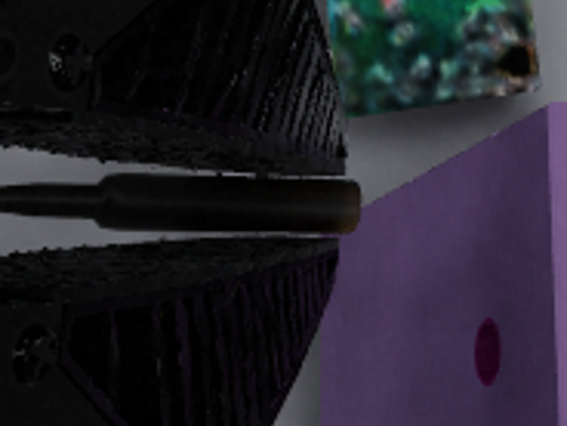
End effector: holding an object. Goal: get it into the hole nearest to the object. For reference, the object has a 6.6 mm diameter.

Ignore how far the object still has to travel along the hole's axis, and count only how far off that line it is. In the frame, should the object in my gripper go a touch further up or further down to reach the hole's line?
down
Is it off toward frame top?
Yes
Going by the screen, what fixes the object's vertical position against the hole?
Bring it lower
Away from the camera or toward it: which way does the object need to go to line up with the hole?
toward
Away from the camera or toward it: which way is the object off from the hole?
away
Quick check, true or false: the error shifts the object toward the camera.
False
